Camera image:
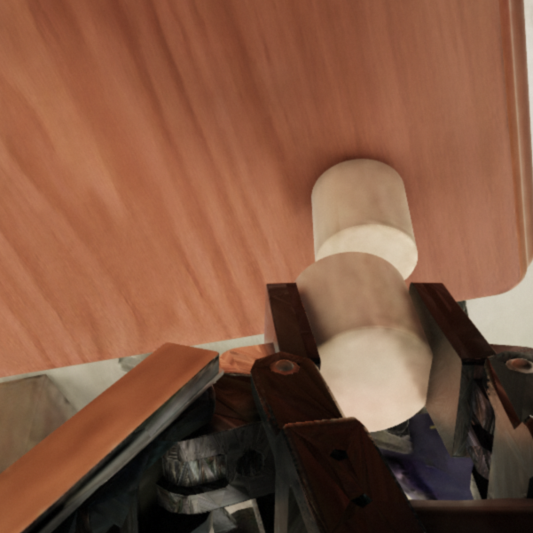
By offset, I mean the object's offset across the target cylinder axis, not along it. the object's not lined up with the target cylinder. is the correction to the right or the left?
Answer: to the right
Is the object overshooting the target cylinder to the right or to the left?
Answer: left
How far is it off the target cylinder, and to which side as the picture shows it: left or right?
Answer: 6 mm to the left
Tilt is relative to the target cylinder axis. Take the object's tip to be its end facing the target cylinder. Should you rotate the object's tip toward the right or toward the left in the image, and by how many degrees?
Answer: Toward the right, 6°
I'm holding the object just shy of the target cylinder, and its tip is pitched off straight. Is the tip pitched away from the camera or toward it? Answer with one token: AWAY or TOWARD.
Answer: AWAY
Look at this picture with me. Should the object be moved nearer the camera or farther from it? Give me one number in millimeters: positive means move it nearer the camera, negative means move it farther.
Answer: -17 mm
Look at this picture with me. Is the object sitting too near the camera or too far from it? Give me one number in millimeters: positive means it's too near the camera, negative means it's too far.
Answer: +17 mm
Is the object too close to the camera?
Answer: Yes.
